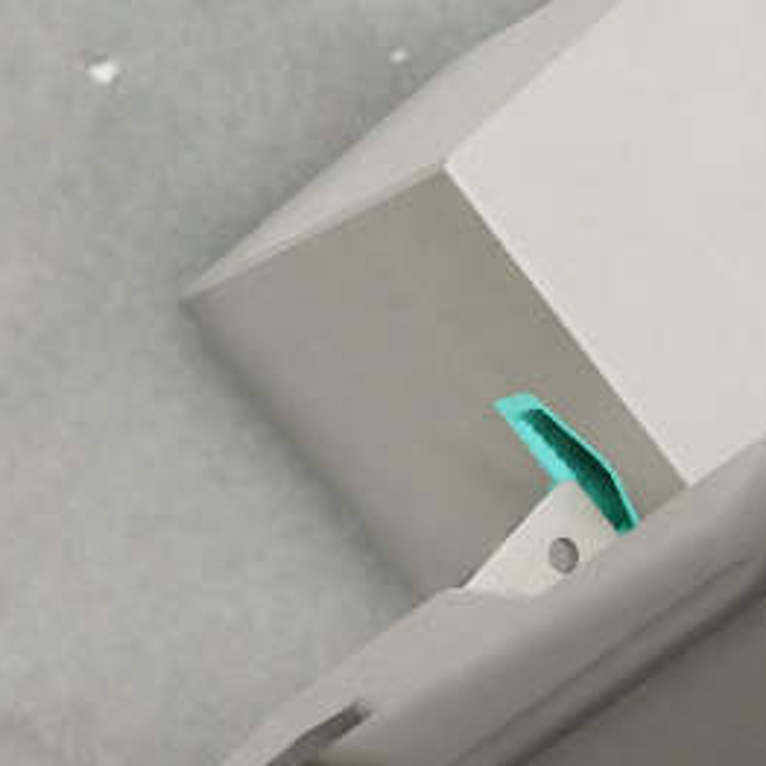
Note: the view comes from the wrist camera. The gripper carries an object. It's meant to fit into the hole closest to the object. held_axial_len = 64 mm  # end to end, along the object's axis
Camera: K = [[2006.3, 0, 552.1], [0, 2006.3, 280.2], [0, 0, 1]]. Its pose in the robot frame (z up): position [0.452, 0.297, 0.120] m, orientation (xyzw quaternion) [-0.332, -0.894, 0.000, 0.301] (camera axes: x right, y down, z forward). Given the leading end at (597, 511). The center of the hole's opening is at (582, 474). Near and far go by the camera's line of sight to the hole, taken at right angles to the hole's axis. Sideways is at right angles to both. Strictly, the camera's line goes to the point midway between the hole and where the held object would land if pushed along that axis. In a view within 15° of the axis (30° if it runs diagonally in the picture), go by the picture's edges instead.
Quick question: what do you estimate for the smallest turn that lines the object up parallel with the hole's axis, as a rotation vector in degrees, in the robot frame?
[0, 0, 0]
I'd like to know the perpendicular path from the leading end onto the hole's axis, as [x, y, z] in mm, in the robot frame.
[0.0, -2.1, -1.1]
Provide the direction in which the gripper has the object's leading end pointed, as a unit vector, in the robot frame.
[-1.00, -0.01, 0.00]
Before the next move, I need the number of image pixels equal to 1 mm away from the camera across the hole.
7.7
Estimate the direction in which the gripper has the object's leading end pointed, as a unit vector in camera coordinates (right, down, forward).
[0.59, -0.60, 0.54]
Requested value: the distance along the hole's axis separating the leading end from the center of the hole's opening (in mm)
1.4
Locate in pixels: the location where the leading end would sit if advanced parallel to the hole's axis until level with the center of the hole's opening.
(610, 496)
